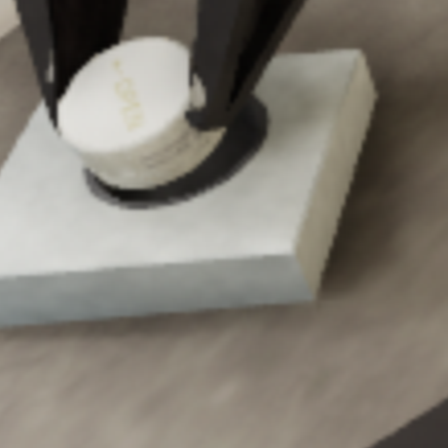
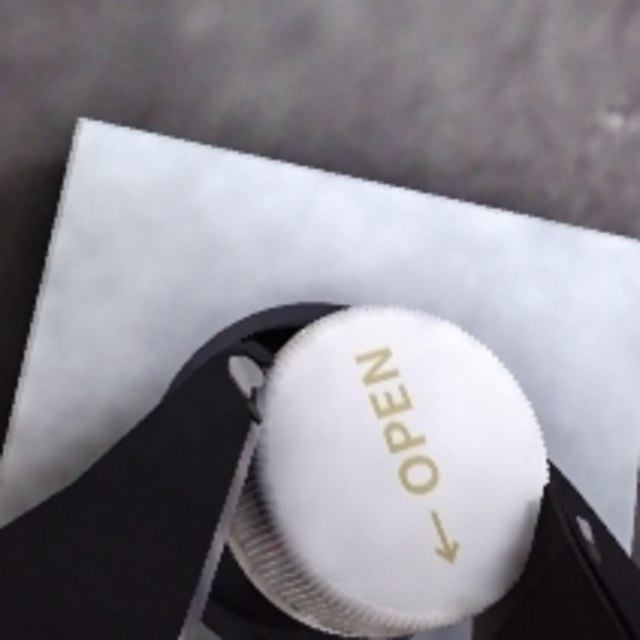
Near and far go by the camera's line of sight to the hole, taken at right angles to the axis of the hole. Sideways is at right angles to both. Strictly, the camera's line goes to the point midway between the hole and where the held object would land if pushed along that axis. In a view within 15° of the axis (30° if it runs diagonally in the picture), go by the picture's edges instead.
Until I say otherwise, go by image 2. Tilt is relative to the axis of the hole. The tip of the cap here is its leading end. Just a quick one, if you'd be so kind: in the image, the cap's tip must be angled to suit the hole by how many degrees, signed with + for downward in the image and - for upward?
-13.2°

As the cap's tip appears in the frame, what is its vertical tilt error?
Tip tilted down

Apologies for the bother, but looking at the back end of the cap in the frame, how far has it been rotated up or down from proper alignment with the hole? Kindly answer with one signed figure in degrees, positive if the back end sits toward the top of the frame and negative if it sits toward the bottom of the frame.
+13.2°

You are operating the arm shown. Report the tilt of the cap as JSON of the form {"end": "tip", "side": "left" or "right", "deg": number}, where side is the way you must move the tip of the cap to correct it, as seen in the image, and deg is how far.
{"end": "tip", "side": "right", "deg": 4.7}

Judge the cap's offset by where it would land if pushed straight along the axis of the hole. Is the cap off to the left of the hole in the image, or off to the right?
It's off to the right.

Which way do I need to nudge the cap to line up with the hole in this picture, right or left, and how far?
Left, 2.3 mm
